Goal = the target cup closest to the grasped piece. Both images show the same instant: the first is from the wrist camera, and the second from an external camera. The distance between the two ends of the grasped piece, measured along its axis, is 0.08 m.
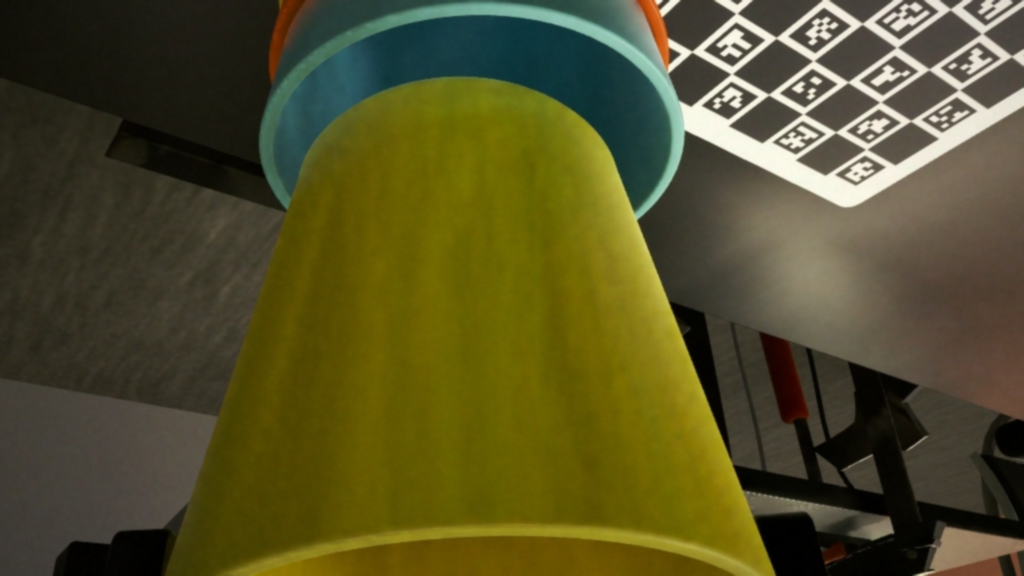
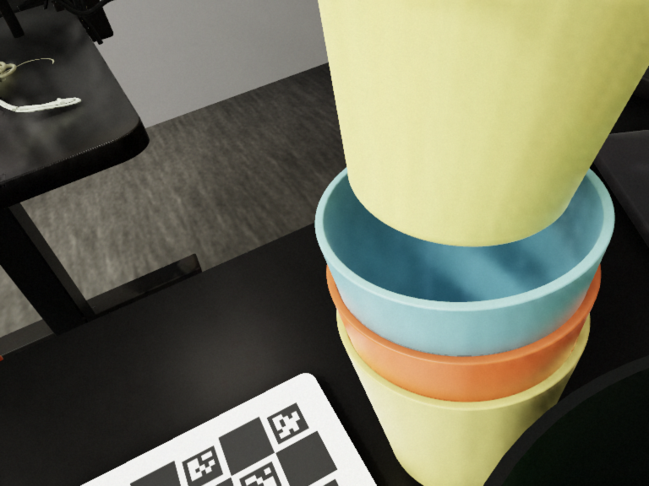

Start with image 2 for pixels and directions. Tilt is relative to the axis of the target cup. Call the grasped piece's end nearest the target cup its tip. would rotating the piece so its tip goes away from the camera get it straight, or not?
no

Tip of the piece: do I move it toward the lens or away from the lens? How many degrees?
Toward the lens, 2°

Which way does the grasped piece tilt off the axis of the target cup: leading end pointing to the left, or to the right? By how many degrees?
Left, 8°

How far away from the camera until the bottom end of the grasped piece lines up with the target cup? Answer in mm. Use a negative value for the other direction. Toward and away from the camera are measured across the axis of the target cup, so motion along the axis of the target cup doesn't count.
-3.1

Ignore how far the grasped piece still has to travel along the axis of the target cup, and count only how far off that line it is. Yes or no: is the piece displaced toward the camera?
No
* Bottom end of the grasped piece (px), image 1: [460, 199]
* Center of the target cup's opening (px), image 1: [475, 167]
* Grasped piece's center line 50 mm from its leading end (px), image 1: [467, 441]
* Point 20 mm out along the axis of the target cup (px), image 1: [480, 257]
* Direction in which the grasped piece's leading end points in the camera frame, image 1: [-0.06, -0.78, 0.62]
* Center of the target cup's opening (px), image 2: [454, 202]
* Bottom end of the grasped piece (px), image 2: [455, 175]
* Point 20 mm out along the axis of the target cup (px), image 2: [453, 138]
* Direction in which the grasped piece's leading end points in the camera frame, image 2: [0.04, 0.71, 0.70]
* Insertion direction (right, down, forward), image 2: [0.17, 0.75, 0.64]
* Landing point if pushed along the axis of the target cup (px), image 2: [455, 195]
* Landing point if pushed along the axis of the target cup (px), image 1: [459, 170]
